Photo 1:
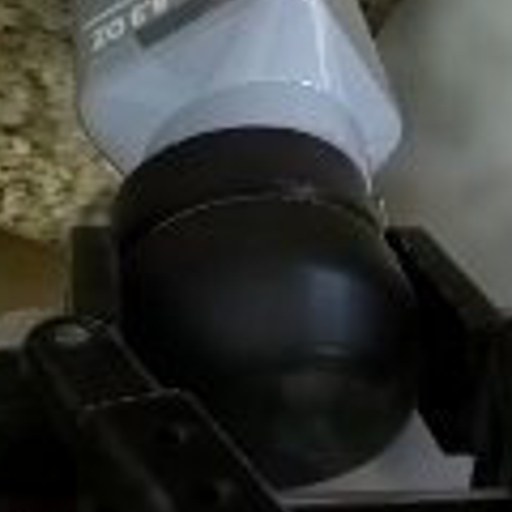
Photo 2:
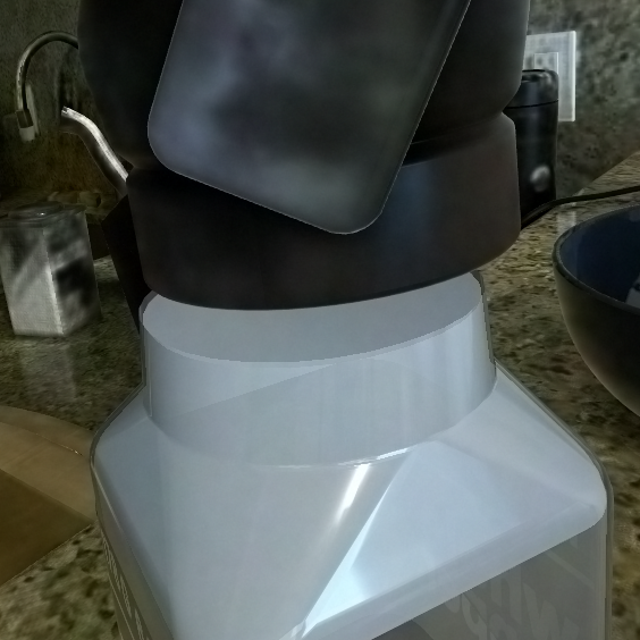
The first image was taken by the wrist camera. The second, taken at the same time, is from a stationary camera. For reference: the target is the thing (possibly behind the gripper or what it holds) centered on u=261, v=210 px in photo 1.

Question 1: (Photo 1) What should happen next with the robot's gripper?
Swing the gripped object's tail end 2.4° to the near side, pivoting on its leading end. Move the gripped object 4 mm right and 3 mm to the far side. Then guide it straight on.
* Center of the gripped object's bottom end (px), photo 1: (238, 217)
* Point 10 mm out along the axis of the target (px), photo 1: (270, 251)
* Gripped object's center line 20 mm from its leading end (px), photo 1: (252, 309)
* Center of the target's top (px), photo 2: (307, 287)
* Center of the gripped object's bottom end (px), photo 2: (326, 246)
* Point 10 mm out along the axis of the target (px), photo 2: (299, 209)
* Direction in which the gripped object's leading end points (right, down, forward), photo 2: [0.15, 0.96, 0.23]
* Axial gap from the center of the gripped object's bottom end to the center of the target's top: 4 mm
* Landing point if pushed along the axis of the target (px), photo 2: (329, 272)
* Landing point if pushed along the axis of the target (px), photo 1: (235, 202)
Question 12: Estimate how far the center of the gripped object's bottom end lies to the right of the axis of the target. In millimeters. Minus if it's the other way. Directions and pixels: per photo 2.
3
